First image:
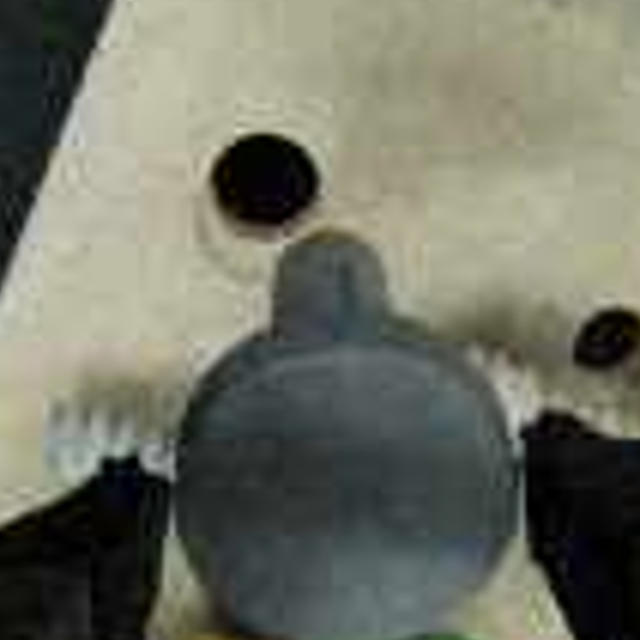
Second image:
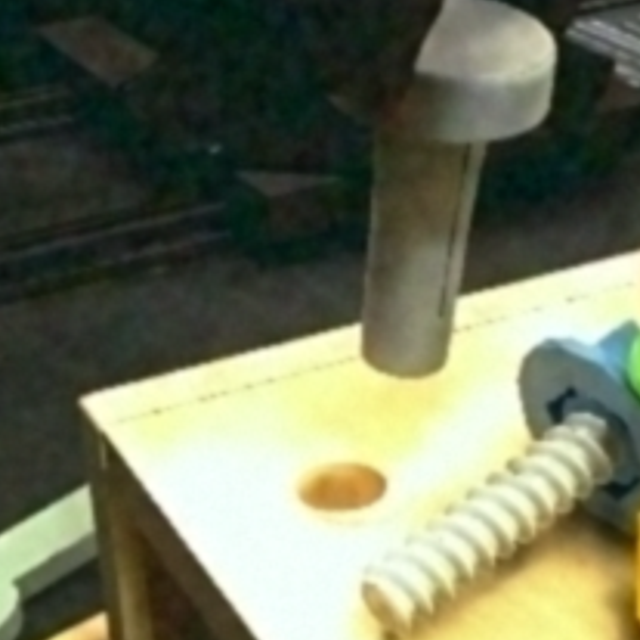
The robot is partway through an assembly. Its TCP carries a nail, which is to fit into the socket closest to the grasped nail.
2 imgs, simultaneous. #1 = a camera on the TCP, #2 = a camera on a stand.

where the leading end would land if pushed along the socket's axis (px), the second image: (407, 478)
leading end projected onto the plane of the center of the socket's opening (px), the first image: (325, 241)
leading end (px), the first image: (329, 280)
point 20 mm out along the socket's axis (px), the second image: (335, 378)

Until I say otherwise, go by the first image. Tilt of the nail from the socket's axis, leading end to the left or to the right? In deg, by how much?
1 degree left
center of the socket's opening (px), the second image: (340, 486)
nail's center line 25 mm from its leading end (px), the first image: (336, 370)
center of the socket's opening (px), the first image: (263, 188)
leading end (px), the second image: (403, 354)

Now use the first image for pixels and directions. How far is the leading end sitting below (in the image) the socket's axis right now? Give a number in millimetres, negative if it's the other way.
7.2

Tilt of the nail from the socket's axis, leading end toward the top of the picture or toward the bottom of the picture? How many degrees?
9 degrees up

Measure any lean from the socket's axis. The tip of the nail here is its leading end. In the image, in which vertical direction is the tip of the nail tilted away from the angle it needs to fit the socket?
Up
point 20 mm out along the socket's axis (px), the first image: (261, 217)
